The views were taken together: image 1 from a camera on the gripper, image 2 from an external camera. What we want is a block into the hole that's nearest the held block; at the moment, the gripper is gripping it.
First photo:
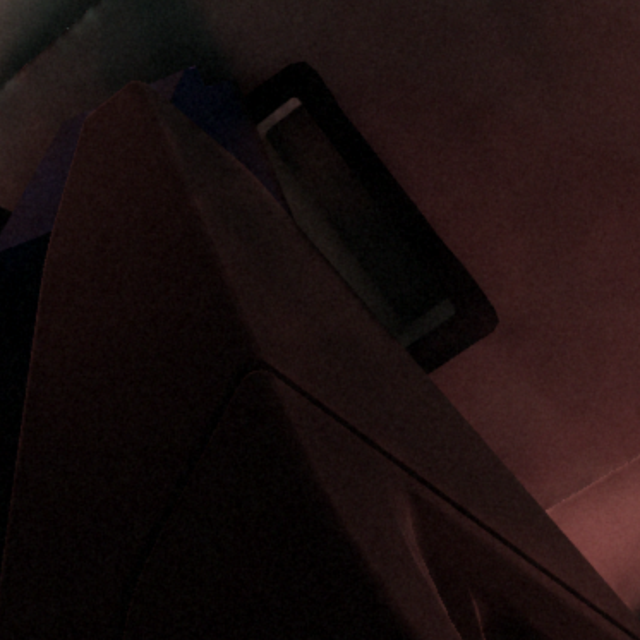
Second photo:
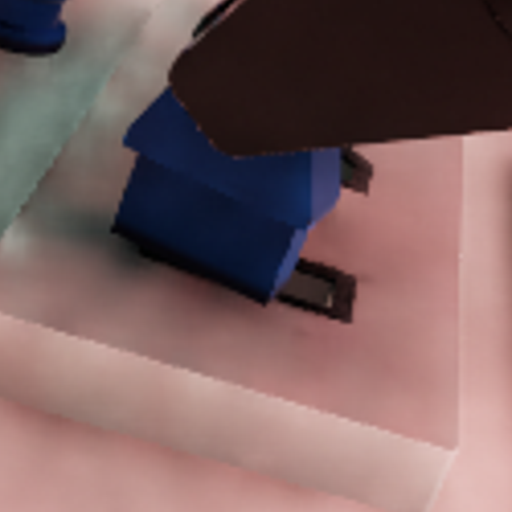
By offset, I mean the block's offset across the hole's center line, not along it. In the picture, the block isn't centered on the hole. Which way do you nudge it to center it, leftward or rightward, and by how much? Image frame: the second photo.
Rightward, 5 mm
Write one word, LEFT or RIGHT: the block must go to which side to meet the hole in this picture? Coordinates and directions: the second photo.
RIGHT
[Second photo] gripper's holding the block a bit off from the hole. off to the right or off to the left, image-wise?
to the left
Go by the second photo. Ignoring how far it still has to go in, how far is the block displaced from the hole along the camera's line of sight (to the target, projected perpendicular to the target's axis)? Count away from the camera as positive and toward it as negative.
-4 mm
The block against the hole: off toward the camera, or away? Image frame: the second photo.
toward the camera
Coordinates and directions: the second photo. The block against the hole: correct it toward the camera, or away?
away
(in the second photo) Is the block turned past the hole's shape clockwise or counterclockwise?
clockwise
